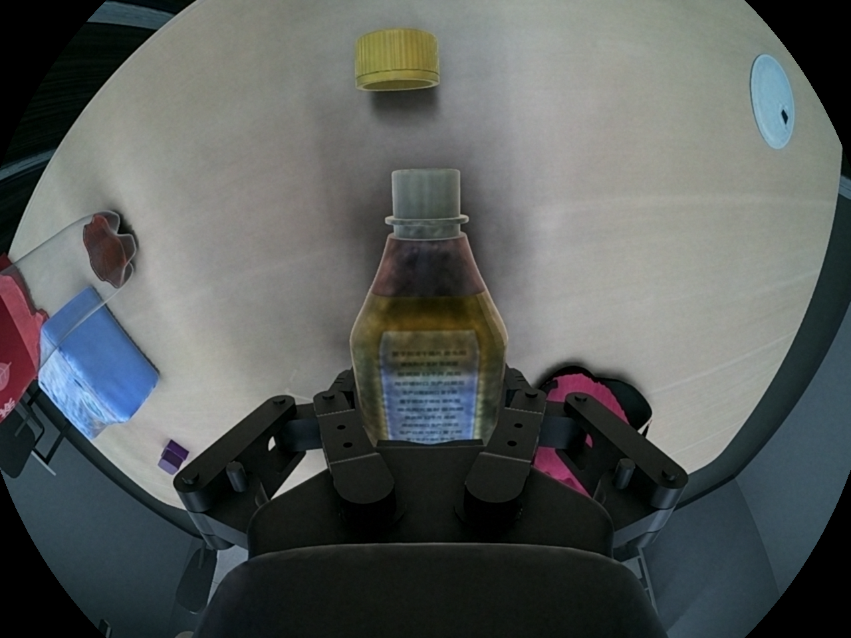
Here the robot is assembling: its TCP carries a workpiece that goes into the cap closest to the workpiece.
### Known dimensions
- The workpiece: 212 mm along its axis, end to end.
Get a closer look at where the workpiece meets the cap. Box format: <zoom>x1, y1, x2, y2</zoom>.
<zoom>200, 40, 630, 470</zoom>
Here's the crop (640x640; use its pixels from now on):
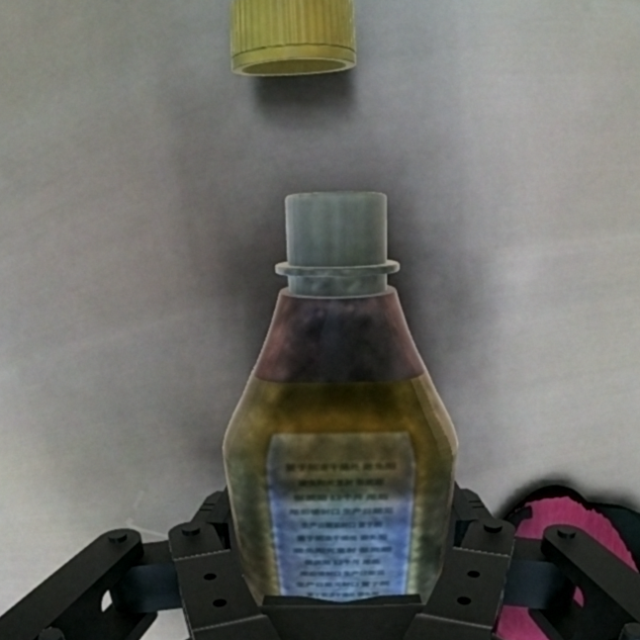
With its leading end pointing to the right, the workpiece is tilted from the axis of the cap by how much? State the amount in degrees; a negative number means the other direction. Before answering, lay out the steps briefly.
Leading end at (335, 194)
50 mm back along its center line: (339, 378)
If it were straight, that would be at (340, 365)
The difference has a component of 2.2 px to the left
At about 3.49 px/mm, that's 2.2 / 3.49 = 0.6 mm
Its rear end leans asin(0.6 / 50) = 1° that way, so its leading end points to the right
=> 1
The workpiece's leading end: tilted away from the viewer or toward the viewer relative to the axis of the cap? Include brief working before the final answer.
Leading end at (335, 194)
50 mm back along its center line: (339, 378)
If it were straight, that would be at (340, 365)
The difference has a component of 15.7 px toward the viewer
At about 1.71 px/mm, that's 15.7 / 1.71 = 9.2 mm
Its rear end leans asin(9.2 / 50) = 11° that way, so its leading end points away from the viewer
=> Away
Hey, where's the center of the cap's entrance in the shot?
(293, 67)
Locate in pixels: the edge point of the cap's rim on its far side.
(295, 73)
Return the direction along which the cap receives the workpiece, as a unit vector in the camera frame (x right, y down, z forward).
[-0.03, -0.82, -0.57]
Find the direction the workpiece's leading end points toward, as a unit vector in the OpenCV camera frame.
[-0.02, -0.91, -0.41]
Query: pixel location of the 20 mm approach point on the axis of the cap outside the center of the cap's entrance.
(297, 141)
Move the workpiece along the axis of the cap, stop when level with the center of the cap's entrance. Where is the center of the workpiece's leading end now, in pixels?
(332, 64)
